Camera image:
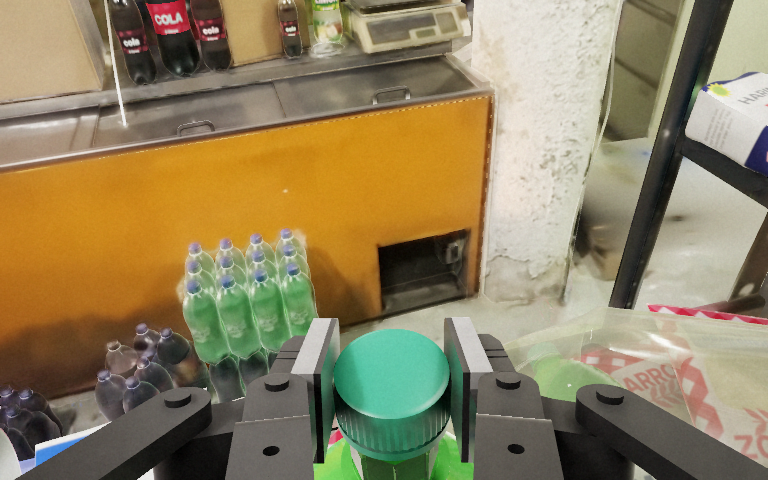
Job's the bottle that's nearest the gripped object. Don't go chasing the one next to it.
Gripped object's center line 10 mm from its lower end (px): (392, 384)
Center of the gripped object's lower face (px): (393, 408)

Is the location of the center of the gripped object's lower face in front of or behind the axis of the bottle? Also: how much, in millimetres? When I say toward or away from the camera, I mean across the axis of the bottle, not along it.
In front, 2 mm

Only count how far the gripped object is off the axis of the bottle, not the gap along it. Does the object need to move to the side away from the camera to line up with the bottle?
Yes
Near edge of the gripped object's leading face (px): (397, 461)

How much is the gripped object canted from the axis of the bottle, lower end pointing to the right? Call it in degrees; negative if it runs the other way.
0
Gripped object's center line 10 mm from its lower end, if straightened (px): (392, 384)
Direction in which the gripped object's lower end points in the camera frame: [0.05, 0.81, 0.58]
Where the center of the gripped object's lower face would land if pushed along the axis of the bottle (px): (395, 432)
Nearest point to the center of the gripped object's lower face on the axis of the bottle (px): (391, 404)
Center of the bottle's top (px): (393, 427)
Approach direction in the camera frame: [0.05, 0.81, 0.58]
